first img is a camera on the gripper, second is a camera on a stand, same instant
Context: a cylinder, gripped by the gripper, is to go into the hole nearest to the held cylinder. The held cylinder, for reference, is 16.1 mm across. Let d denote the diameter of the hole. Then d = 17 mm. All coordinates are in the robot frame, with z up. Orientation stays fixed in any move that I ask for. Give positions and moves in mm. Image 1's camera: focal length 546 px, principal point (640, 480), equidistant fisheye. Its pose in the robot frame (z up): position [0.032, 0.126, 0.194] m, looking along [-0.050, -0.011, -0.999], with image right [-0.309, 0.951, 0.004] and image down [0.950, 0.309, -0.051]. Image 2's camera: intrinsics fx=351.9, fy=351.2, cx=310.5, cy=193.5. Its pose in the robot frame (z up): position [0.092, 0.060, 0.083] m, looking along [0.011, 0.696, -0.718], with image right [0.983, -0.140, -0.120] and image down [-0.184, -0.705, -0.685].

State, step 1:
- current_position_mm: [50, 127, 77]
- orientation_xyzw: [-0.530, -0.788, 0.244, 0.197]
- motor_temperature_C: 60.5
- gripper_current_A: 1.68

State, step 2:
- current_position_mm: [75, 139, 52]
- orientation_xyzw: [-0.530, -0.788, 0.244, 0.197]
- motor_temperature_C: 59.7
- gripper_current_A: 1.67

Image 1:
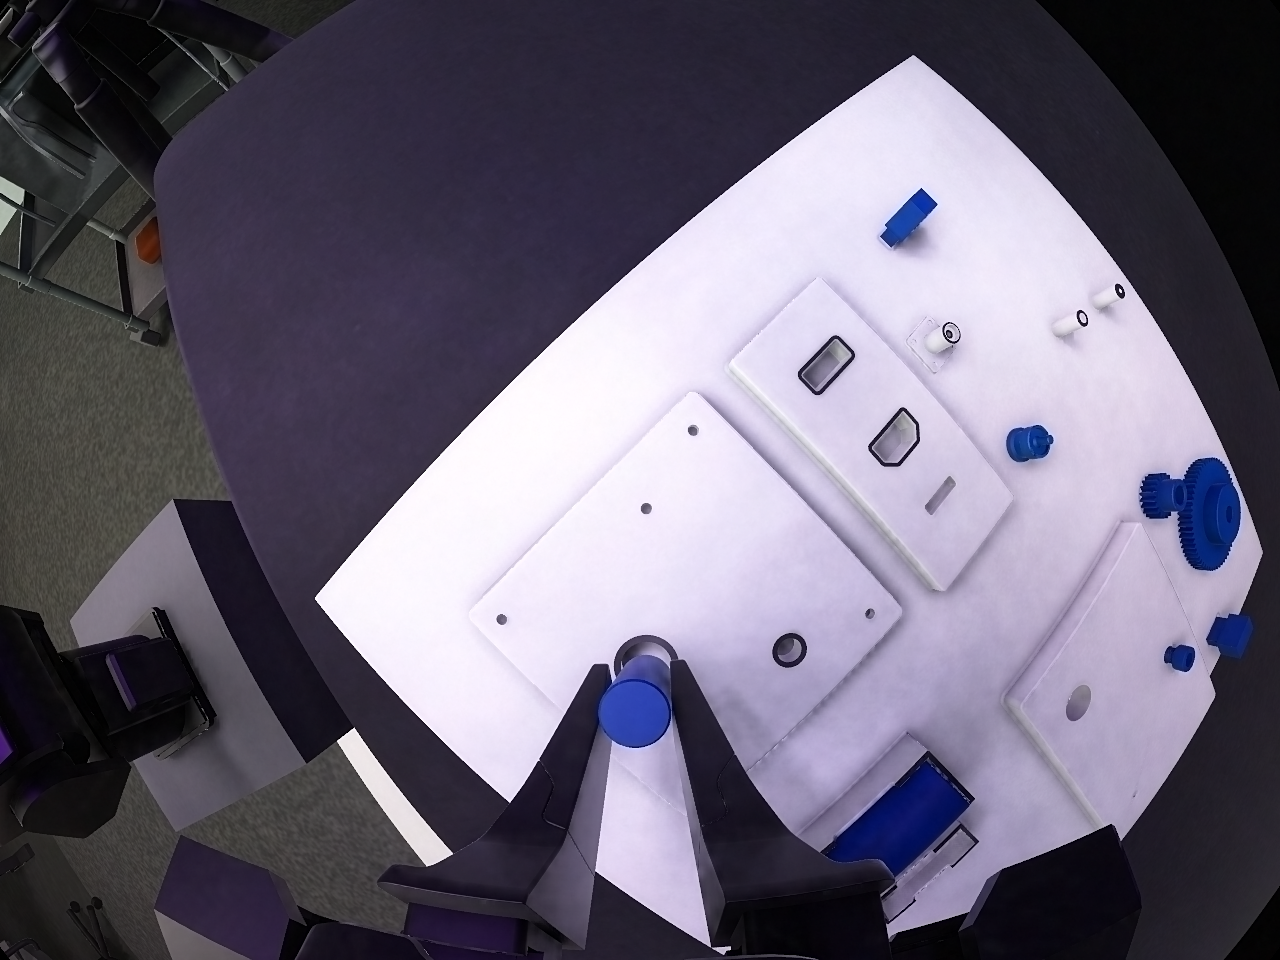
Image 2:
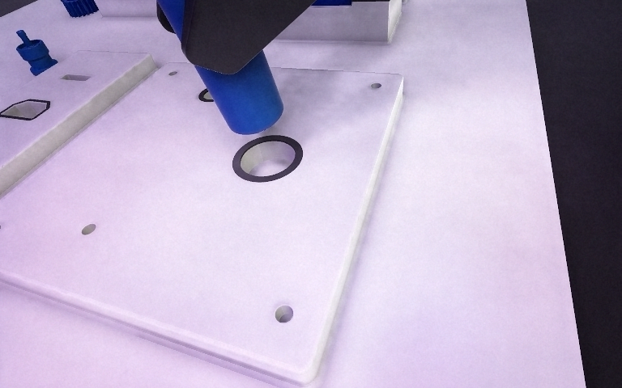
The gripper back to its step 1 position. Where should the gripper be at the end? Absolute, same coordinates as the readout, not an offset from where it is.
[50, 127, 77]
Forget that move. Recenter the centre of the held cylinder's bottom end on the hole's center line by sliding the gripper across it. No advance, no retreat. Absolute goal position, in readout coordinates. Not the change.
[75, 139, 52]
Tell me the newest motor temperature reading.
59.7 C
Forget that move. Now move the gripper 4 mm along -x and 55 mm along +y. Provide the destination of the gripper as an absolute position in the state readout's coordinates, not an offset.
[71, 194, 52]
